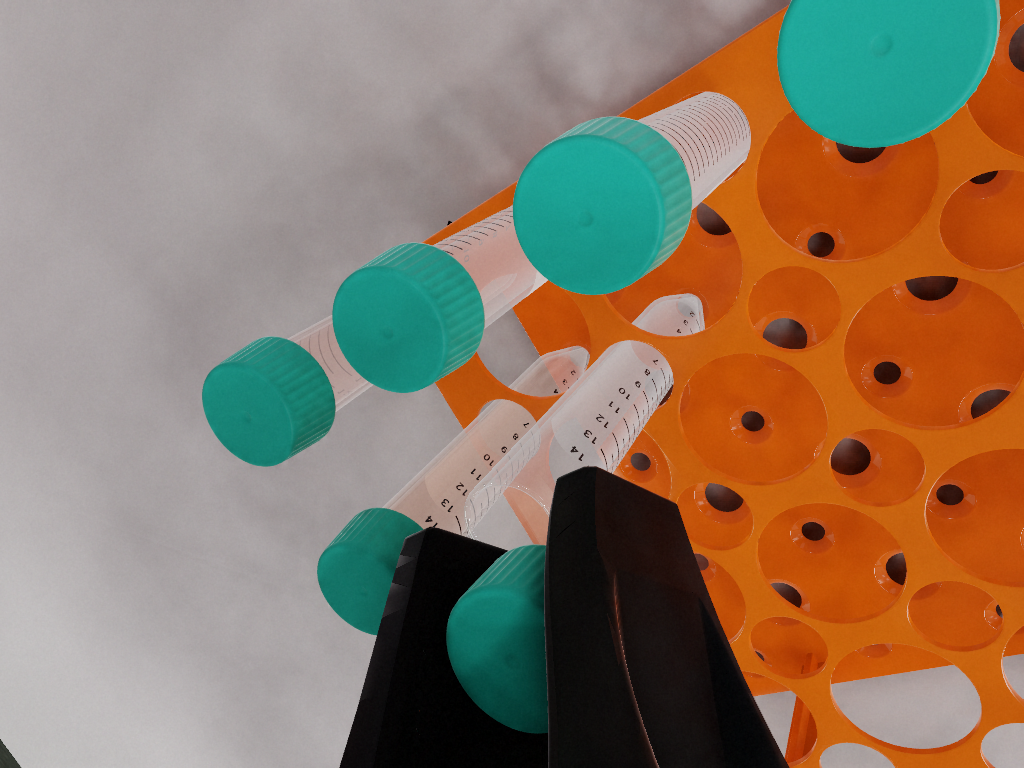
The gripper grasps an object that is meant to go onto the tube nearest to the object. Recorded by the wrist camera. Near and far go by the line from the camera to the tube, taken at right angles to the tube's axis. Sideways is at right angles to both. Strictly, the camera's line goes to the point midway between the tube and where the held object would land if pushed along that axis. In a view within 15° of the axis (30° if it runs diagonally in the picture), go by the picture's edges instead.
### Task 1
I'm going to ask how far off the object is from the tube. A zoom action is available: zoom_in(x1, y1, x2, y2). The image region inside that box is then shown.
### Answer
zoom_in(360, 378, 750, 768)
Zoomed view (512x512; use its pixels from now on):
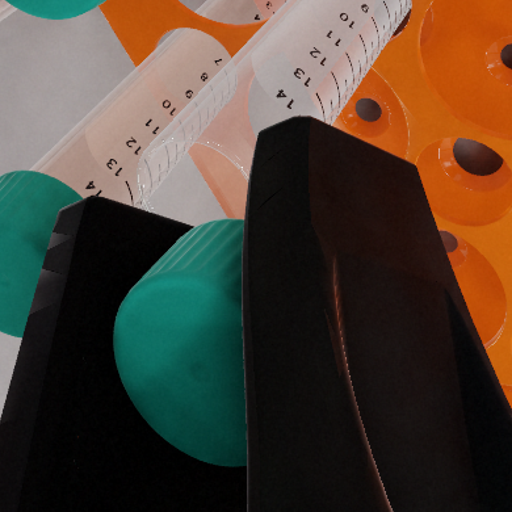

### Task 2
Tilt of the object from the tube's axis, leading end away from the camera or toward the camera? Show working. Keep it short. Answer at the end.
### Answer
If it were straight, the object would be seen about 45° from end-on
It's seen about 41° from end-on
Its rear end leans 45 - 41 = 4° toward the camera, so its leading end points away from the camera
Answer: Away

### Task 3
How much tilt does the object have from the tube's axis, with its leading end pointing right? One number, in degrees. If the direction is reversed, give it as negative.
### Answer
8

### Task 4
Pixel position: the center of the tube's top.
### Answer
(198, 195)

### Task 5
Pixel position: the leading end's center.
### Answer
(253, 315)

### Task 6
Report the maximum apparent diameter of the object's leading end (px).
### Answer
216

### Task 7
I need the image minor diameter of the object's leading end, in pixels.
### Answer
161

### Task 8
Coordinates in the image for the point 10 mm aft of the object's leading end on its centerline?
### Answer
(204, 366)

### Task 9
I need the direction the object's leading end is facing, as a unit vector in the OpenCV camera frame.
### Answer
[0.50, -0.24, 0.83]

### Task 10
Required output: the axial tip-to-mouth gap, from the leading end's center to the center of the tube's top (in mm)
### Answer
15.1

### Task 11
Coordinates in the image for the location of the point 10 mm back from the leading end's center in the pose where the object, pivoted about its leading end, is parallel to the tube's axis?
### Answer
(213, 381)

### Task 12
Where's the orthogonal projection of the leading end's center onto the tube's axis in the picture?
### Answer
(138, 271)

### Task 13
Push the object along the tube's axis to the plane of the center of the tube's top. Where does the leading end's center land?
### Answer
(303, 231)
